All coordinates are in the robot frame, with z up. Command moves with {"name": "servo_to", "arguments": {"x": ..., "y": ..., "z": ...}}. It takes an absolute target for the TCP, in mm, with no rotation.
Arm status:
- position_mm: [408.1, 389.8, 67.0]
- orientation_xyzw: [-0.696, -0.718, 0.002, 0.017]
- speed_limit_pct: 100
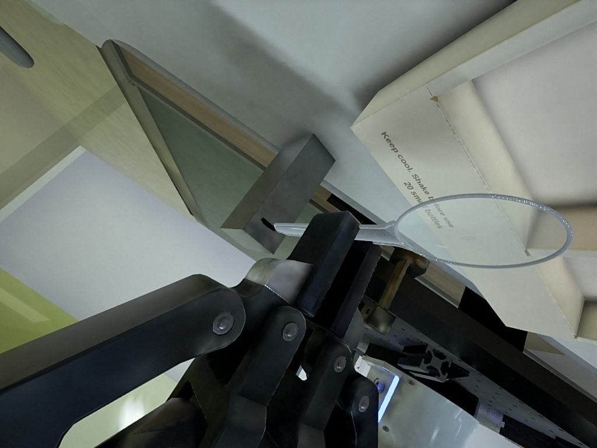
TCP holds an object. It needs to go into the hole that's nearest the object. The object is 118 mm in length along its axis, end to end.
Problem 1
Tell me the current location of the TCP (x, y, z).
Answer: [408.1, 389.8, 67.0]
